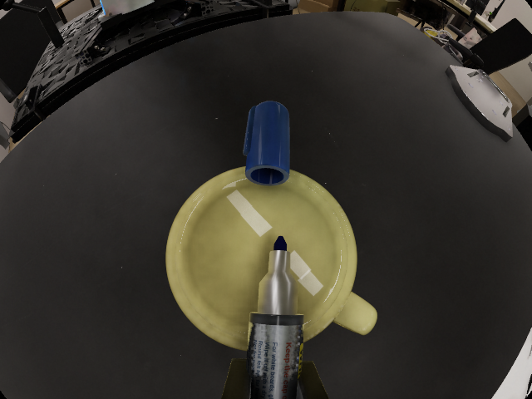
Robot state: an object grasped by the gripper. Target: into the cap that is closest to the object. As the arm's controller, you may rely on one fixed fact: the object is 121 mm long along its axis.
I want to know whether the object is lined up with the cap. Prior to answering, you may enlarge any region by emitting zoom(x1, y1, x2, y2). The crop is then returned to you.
zoom(180, 120, 380, 320)
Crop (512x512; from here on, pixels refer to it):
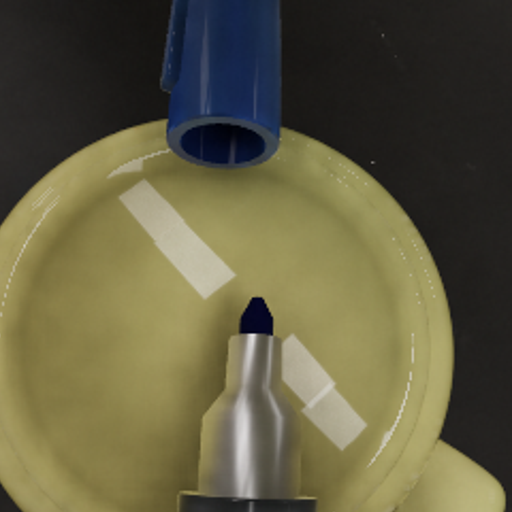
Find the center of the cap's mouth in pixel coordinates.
[222, 145]
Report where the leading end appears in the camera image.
[257, 296]
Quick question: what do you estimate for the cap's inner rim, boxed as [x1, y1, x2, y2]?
[180, 123, 265, 163]
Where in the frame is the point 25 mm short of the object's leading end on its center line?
[249, 478]
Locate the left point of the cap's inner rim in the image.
[179, 143]
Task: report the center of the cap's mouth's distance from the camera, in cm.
8.9 cm
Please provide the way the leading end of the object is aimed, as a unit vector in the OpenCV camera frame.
[0.06, -0.89, 0.45]
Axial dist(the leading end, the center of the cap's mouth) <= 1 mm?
No
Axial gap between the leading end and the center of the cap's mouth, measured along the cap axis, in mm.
23.4 mm
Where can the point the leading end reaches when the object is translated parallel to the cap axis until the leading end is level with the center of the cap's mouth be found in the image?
[262, 147]
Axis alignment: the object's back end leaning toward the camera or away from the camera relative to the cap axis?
Toward
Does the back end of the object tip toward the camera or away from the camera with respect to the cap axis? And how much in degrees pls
Toward, 5°
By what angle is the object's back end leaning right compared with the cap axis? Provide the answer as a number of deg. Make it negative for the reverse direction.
0
